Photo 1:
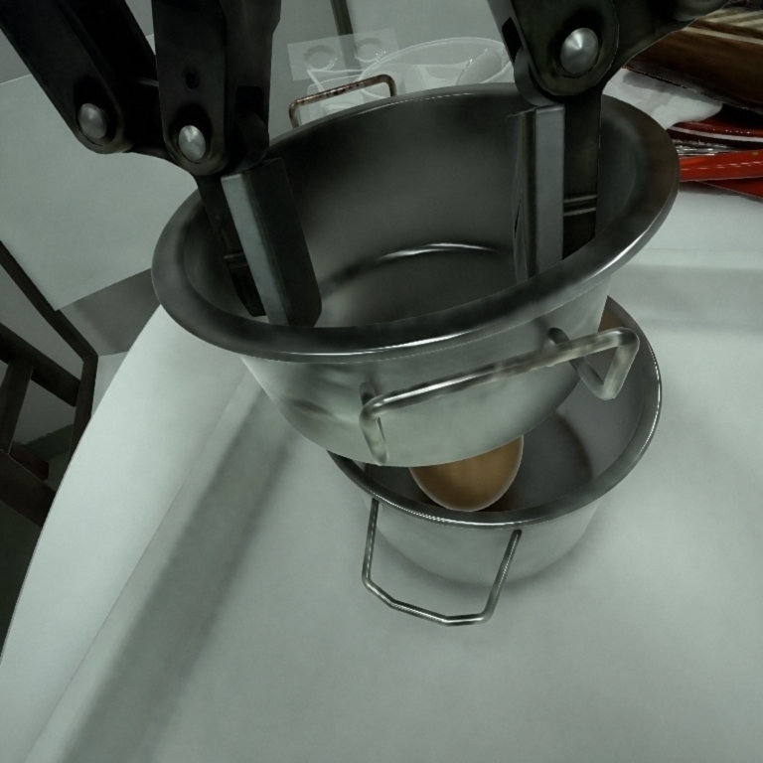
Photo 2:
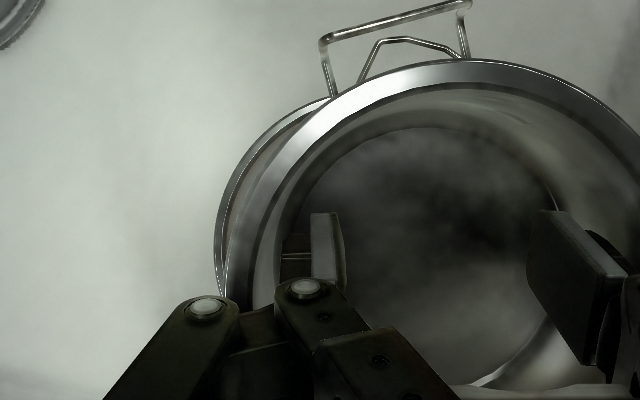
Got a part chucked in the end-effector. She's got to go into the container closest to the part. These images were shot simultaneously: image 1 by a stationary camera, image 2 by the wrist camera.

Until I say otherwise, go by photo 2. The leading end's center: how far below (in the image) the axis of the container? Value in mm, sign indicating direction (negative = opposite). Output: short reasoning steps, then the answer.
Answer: Leading end at (422, 260), container at (373, 250)
Gap along the axis ≈ 10.1 mm
Pushed straight in, it lands at (418, 256)
Its miss has a component of 5.1 px down in the image
Scale that way ≈ 3.34 px/mm
Offset = 5.1 / 3.34 = 1.5 mm
Answer: 1.5
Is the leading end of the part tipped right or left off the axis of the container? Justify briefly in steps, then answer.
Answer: Leading end at (422, 260)
30 mm back along its center line: (446, 284)
If it were straight, that would be at (440, 276)
The difference has a component of 6.2 px right
At about 4.26 px/mm, that's 6.2 / 4.26 = 1.5 mm
Its rear end leans asin(1.5 / 30) = 3° that way, so its leading end points left
Answer: left
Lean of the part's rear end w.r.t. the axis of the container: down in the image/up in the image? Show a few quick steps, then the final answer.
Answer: Leading end at (422, 260)
30 mm back along its center line: (446, 284)
If it were straight, that would be at (440, 276)
The difference has a component of 7.5 px down in the image
At about 4.22 px/mm, that's 7.5 / 4.22 = 1.8 mm
Its rear end leans asin(1.8 / 30) = 3° that way, so its leading end points up in the image
Answer: down
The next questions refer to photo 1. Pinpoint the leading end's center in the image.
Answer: (421, 337)
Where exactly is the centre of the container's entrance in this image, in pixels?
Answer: (472, 361)
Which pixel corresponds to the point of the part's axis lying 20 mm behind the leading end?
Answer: (409, 277)
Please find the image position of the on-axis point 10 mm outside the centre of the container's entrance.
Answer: (471, 337)
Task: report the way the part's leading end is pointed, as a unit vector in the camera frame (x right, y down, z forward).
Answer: [0.21, 0.66, 0.73]
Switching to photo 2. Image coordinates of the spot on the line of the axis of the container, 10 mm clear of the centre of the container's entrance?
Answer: (375, 254)
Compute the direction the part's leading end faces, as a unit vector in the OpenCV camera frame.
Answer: [-0.02, -0.09, 1.00]
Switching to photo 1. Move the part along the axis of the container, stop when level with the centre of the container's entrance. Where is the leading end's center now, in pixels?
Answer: (424, 360)
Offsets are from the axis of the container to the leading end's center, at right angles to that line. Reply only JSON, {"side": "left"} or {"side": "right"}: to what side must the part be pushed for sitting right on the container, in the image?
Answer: {"side": "right"}
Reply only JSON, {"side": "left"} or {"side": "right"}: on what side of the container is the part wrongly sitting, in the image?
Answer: {"side": "left"}
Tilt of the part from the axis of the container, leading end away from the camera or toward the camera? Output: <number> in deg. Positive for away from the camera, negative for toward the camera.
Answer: -3
